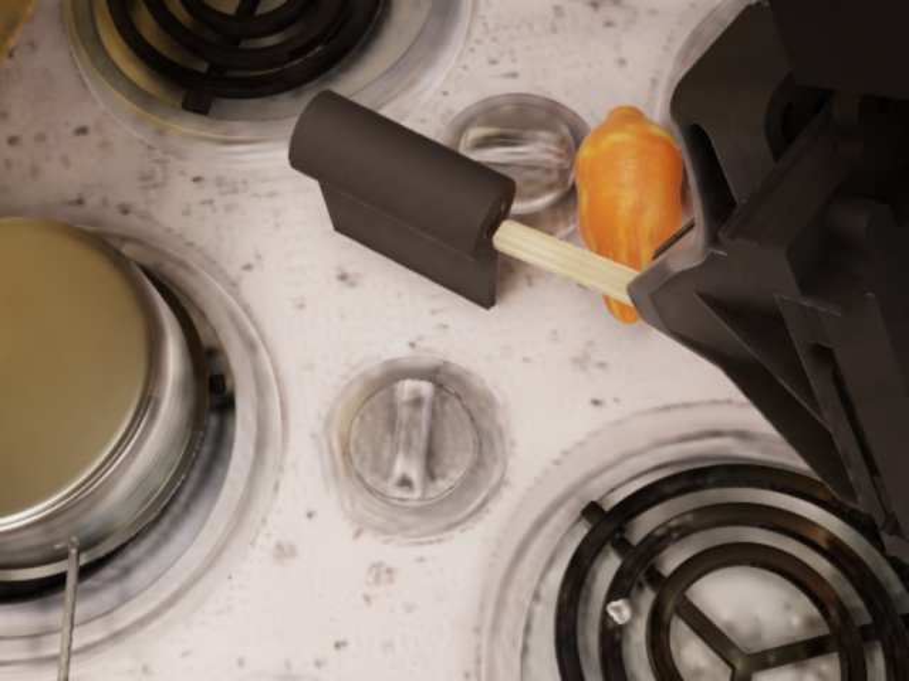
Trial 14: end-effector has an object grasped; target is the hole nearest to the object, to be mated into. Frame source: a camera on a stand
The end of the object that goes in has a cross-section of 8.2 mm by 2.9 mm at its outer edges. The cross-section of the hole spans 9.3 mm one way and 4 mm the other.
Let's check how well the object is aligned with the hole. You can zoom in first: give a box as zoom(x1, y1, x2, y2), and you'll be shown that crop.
zoom(450, 160, 600, 310)
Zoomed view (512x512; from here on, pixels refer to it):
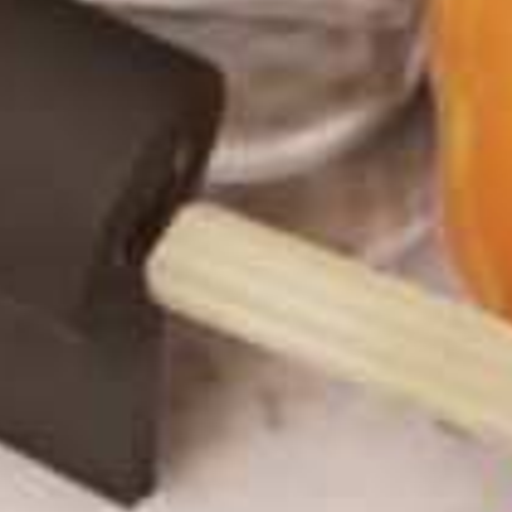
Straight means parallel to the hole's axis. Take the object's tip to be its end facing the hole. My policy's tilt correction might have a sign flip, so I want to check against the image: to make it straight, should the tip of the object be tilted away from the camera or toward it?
The tip should be tilted toward the camera.
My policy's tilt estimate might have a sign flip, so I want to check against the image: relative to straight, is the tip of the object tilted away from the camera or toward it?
The tip is tilted away from the camera.
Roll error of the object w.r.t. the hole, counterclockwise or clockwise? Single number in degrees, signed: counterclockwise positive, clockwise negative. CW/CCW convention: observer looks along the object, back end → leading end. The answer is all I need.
-1
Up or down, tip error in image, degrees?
Down 4°
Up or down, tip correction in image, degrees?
Up 4°
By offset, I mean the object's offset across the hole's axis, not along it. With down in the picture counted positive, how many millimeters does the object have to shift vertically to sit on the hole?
-2.1 mm
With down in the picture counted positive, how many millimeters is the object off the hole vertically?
2.1 mm
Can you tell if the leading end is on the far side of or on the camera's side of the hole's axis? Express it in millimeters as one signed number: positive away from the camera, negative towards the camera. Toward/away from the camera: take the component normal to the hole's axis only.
-0.8
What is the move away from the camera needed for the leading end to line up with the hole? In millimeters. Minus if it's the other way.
0.8
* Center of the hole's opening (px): (152, 206)
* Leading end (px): (167, 244)
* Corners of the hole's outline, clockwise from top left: (183, 145), (183, 171), (121, 266), (121, 242)
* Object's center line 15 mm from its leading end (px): (344, 316)
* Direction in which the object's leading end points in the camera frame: [-0.84, -0.39, 0.37]
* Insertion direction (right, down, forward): [-0.86, -0.46, 0.21]
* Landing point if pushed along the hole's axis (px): (137, 230)
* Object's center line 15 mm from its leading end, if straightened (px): (345, 333)
